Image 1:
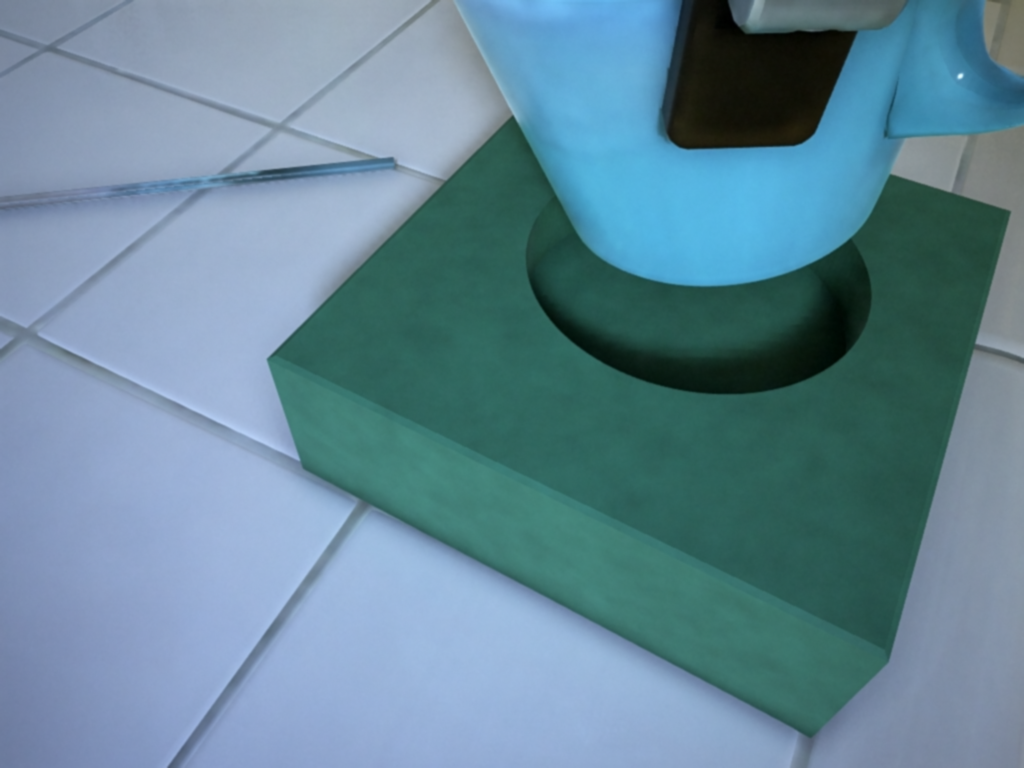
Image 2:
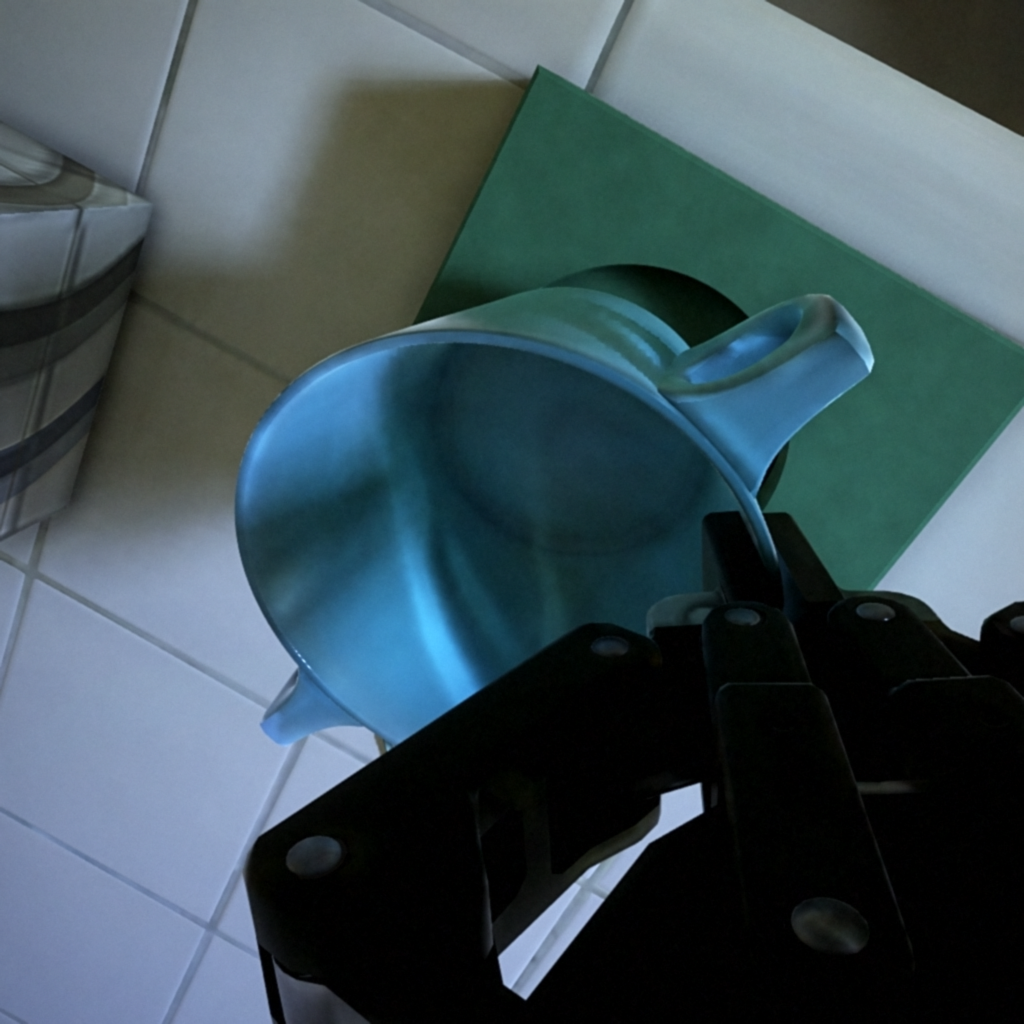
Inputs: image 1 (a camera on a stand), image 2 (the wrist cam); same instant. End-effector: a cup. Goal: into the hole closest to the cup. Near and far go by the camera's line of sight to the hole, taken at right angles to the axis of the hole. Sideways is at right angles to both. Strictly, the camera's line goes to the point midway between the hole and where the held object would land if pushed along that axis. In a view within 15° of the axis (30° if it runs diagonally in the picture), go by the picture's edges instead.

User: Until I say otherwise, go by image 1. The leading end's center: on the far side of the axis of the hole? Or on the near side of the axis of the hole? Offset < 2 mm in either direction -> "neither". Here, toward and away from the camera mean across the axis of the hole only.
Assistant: far side
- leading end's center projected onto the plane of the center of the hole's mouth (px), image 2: (580, 411)
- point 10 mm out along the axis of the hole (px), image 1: (704, 226)
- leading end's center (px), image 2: (572, 423)
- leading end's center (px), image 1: (717, 191)
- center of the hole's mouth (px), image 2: (621, 429)
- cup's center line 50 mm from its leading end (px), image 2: (513, 547)
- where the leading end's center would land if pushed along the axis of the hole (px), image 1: (707, 231)
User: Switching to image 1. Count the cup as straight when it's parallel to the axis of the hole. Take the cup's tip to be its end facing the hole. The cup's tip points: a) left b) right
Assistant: b
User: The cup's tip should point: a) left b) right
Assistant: a
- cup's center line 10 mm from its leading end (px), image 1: (716, 153)
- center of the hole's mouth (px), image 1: (695, 260)
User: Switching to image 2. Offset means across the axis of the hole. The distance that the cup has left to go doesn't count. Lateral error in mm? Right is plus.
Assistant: -10.8 mm
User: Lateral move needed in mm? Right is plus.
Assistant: 10.8 mm
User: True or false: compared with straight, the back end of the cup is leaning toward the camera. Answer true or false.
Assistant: false
